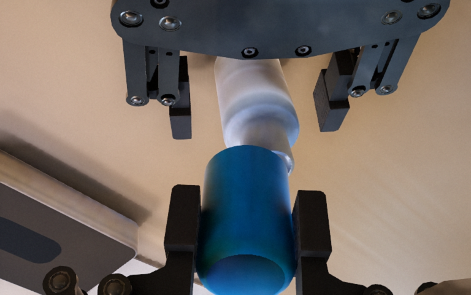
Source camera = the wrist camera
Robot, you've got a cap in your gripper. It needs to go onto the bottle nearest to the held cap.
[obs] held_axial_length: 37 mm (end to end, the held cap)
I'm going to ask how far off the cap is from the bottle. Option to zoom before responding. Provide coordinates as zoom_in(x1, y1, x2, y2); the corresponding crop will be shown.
zoom_in(160, 105, 350, 295)
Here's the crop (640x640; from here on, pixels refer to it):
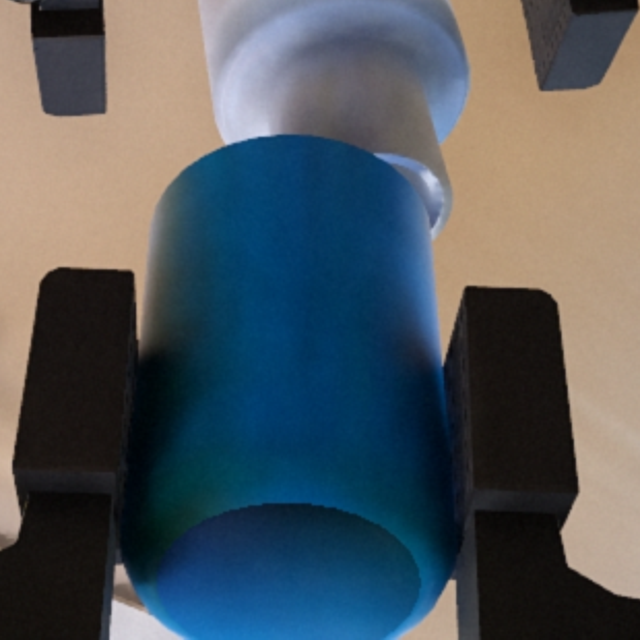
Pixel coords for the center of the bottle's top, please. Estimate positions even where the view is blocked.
(369, 209)
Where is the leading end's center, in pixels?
(290, 242)
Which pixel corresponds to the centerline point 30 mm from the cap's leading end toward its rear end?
(288, 506)
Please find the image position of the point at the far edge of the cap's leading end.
(311, 338)
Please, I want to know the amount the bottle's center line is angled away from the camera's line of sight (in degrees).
44.5 deg
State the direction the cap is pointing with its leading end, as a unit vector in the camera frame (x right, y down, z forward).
[0.02, -0.65, 0.76]
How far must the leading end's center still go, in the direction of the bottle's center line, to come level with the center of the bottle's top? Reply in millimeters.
3.4 mm
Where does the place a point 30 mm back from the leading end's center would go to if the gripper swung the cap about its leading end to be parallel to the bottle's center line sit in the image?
(337, 508)
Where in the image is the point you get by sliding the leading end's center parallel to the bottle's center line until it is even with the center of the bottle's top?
(285, 216)
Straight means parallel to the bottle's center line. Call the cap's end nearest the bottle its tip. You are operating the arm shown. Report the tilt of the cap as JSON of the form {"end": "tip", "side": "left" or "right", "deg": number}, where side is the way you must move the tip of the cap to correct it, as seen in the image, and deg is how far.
{"end": "tip", "side": "left", "deg": 7.2}
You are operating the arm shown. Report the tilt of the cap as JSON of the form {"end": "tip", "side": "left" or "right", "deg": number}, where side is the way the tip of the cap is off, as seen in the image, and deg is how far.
{"end": "tip", "side": "right", "deg": 7.2}
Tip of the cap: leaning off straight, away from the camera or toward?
Away
